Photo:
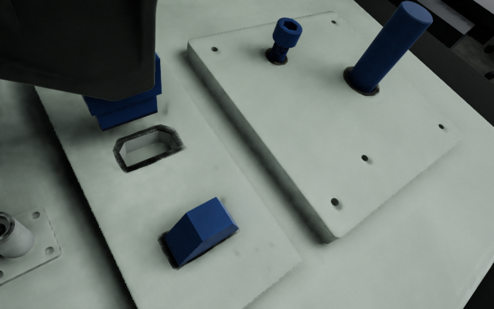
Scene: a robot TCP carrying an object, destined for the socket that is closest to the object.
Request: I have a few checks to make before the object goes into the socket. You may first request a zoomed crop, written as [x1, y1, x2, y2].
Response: [30, 30, 230, 230]
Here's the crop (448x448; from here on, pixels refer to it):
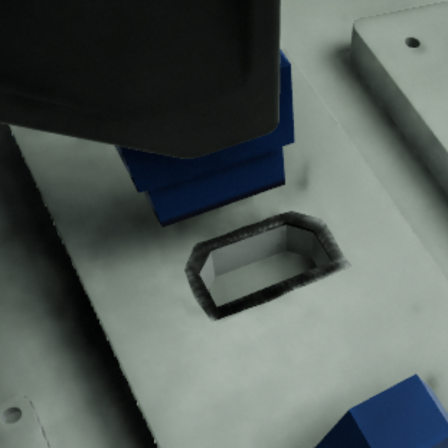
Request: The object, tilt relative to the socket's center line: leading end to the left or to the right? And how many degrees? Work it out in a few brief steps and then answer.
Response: Leading end at (213, 182)
10 mm back along its center line: (203, 136)
If it were straight, that would be at (207, 134)
The difference has a component of 4.2 px to the left
At about 8.05 px/mm, that's 4.2 / 8.05 = 0.5 mm
Its top leans asin(0.5 / 10) = 3° that way, so its leading end points to the right
Answer: Right, 3 degrees
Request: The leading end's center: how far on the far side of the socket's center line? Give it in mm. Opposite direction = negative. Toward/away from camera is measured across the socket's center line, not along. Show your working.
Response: Leading end at (213, 182), socket at (263, 258)
Gap along the axis ≈ 10.6 mm
Pushed straight in, it lands at (219, 223)
Its miss has a component of 37.2 px further from the camera
Scale that way ≈ 5.18 px/mm
Offset = 37.2 / 5.18 = 7.2 mm
Answer: +7.2
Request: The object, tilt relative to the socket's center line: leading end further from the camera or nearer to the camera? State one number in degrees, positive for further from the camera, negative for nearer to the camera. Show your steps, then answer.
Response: Leading end at (213, 182)
10 mm back along its center line: (203, 136)
If it were straight, that would be at (207, 134)
The difference has a component of 2.0 px nearer to the camera
At about 5.6 px/mm, that's 2.0 / 5.6 = 0.4 mm
Its top leans asin(0.4 / 10) = 2° that way, so its leading end points further from the camera
Answer: +2
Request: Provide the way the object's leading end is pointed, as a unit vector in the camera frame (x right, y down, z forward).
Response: [-0.22, 0.48, 0.85]
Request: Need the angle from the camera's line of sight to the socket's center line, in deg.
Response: 33 degrees
